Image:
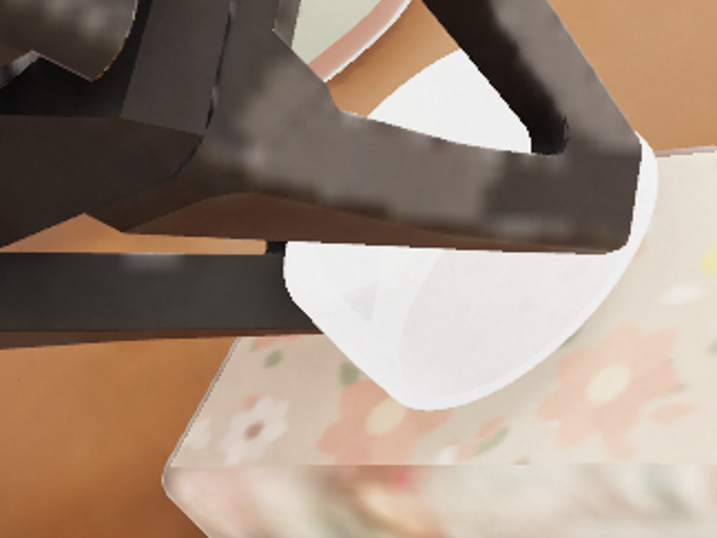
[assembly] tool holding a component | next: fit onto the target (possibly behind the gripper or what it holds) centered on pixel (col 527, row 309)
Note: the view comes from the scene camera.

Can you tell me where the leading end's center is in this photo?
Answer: (517, 270)
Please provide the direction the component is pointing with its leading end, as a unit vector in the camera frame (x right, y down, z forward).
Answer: [0.74, 0.57, 0.36]
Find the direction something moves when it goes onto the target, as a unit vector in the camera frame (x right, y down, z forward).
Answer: [0.64, 0.59, 0.49]
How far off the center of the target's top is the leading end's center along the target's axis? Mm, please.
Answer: 4.5 mm
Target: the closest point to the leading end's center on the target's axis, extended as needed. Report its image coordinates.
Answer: (508, 286)
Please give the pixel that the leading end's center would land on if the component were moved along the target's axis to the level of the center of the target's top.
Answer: (536, 293)
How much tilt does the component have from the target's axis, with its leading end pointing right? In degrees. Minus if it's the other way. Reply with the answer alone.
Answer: 7
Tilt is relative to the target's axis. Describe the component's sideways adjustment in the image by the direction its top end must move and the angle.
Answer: Right, 7°
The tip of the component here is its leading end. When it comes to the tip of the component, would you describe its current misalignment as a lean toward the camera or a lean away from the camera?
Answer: Toward
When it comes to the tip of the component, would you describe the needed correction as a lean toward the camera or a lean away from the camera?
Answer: Away
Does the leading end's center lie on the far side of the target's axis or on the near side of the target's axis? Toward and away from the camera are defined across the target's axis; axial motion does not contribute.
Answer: far side
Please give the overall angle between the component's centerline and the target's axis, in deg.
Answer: 9
